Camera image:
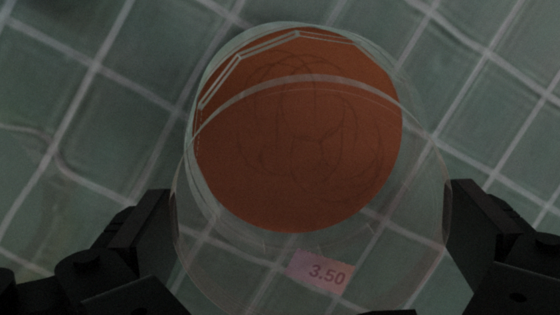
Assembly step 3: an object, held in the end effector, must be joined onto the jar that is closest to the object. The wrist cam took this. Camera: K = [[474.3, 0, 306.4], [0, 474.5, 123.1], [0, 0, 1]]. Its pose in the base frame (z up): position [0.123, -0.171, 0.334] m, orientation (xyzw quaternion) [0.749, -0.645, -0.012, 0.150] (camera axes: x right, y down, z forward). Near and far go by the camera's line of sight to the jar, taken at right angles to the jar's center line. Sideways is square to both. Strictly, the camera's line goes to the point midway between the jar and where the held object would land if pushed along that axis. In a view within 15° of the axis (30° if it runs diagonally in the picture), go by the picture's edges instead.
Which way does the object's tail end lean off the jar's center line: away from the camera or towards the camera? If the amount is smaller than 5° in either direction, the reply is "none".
none

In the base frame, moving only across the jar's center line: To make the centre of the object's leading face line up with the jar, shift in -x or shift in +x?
+x

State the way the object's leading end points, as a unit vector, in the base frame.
[0.10, -0.12, -0.99]

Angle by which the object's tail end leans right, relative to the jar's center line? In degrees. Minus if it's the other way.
-9

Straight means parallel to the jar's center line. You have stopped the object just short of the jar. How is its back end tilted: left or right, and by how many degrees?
Left, 9°

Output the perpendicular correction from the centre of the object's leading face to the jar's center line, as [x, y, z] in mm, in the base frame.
[14.7, 1.2, 0.0]

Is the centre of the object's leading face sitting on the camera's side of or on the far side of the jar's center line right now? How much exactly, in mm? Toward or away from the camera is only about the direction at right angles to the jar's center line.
far side, 12.7 mm

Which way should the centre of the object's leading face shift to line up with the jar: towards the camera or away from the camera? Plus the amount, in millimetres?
towards, 12.7 mm
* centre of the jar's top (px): [311, 152]
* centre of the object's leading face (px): [310, 204]
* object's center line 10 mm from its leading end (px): [312, 221]
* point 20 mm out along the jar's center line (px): [324, 173]
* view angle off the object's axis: 28°
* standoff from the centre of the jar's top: 7.1 mm
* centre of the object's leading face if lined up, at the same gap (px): [315, 159]
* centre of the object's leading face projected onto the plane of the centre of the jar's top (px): [306, 196]
